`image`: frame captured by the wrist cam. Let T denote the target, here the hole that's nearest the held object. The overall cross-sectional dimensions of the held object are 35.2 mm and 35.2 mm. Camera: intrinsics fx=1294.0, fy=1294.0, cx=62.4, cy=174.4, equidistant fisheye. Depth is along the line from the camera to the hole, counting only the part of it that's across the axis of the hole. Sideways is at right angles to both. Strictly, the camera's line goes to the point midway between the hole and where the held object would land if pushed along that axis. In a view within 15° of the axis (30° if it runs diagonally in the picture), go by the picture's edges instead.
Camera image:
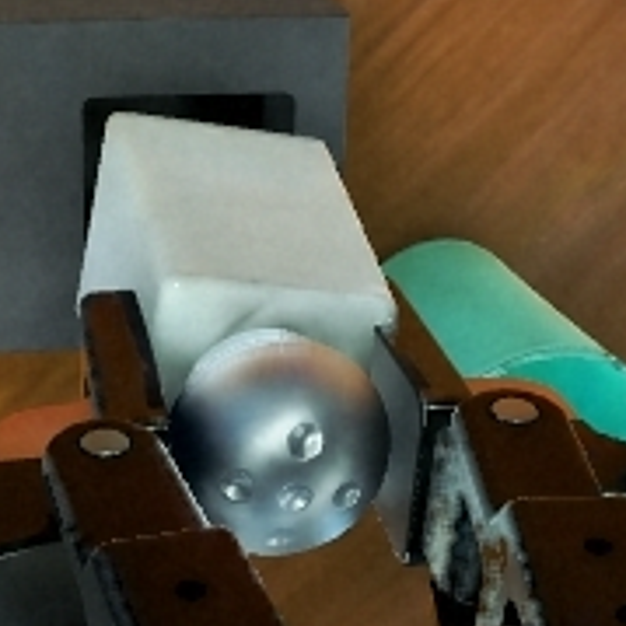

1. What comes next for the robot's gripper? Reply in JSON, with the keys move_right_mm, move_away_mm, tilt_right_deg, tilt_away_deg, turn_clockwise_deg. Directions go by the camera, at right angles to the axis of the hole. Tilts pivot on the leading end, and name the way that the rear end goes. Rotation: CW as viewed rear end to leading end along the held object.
{"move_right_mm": 0.2, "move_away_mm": 0.2, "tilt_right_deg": 0, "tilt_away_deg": 0, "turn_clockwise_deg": -10}
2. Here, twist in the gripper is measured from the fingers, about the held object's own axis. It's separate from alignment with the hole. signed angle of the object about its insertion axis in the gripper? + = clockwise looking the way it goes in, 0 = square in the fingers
+10°
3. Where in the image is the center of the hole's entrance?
[189, 196]
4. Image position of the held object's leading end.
[199, 228]
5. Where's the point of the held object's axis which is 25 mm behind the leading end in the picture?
[222, 291]
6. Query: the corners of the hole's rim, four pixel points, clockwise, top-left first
[81, 97], [296, 92], [288, 289], [85, 297]
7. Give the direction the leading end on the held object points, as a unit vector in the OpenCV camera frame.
[-0.03, -0.32, 0.95]
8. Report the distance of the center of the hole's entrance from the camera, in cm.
22.2 cm
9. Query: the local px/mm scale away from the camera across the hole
5.5
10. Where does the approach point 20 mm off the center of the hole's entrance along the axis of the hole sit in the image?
[204, 239]
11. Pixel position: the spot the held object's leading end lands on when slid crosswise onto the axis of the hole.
[200, 229]
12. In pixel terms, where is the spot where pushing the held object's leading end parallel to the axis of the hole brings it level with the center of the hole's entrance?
[187, 195]
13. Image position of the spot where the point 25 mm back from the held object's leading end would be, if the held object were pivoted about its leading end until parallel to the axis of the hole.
[221, 290]
